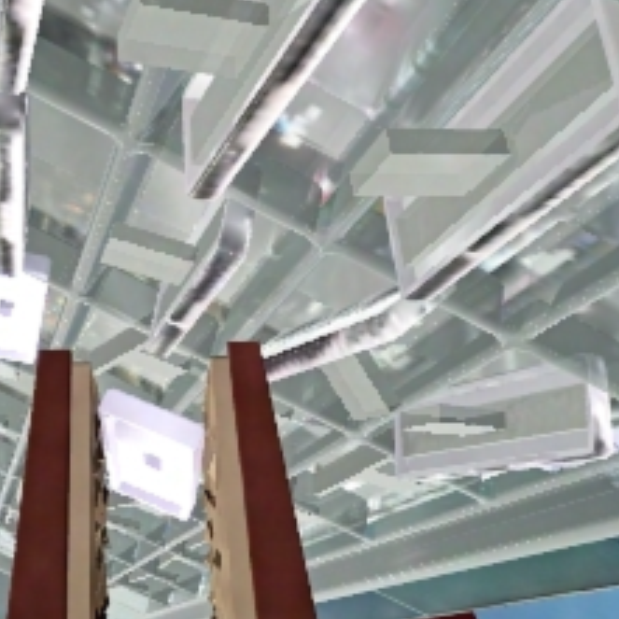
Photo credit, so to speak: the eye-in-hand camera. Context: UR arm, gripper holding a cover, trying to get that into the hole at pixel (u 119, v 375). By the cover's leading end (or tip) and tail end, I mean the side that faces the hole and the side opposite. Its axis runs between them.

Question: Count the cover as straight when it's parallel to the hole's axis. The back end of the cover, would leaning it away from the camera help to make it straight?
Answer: No

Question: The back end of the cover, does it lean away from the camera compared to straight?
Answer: Yes

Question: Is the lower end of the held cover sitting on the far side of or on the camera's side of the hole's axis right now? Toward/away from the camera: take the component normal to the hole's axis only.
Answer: camera's side

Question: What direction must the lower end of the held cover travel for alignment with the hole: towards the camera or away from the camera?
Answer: away

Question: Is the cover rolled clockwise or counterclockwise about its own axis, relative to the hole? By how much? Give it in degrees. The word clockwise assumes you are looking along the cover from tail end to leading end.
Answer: counterclockwise, 12 degrees
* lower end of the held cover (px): (157, 450)
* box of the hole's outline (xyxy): [47, 301, 209, 433]
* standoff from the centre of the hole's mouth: 1.8 cm
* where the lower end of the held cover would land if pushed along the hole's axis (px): (211, 332)
